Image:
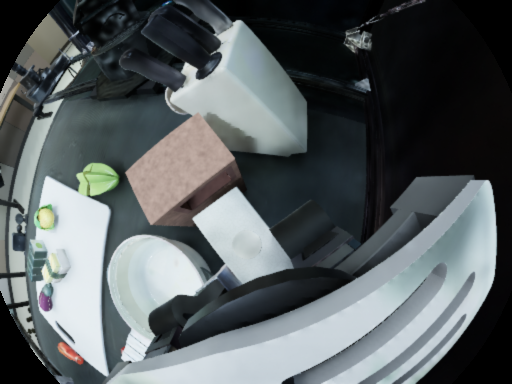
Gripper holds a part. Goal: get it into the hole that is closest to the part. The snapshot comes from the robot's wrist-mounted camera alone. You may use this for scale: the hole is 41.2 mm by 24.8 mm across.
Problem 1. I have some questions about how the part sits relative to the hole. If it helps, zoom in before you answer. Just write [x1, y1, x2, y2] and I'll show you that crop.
[160, 150, 310, 300]
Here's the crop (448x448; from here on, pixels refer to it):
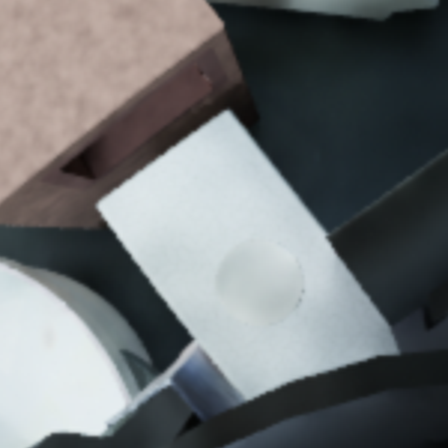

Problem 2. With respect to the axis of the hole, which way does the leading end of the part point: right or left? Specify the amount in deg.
Left, 1°

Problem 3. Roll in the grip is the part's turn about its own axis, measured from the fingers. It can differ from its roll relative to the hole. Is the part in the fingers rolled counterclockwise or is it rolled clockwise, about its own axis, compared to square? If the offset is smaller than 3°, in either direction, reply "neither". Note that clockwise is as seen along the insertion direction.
Clockwise

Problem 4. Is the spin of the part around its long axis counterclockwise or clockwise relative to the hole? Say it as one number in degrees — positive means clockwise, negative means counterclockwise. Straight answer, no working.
+10

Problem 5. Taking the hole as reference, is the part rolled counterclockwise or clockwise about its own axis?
Clockwise

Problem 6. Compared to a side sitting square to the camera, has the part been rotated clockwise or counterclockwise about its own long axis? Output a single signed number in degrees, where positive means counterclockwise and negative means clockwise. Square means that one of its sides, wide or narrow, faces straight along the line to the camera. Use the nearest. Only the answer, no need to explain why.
-2

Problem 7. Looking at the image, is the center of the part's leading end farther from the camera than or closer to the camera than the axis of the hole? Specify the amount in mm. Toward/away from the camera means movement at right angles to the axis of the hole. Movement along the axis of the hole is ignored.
Can't tell exactly from this view: somewhere between 3.0 mm closer and 7.0 mm farther. I'd look again from closer, or from another side.
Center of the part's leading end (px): (166, 163)
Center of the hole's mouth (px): (140, 126)
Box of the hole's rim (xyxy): [57, 61, 214, 180]
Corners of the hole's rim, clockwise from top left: (57, 170), (197, 61), (214, 88), (95, 180)
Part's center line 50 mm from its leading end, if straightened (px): (289, 328)
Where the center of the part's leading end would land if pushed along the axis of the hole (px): (141, 129)
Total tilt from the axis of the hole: 2°
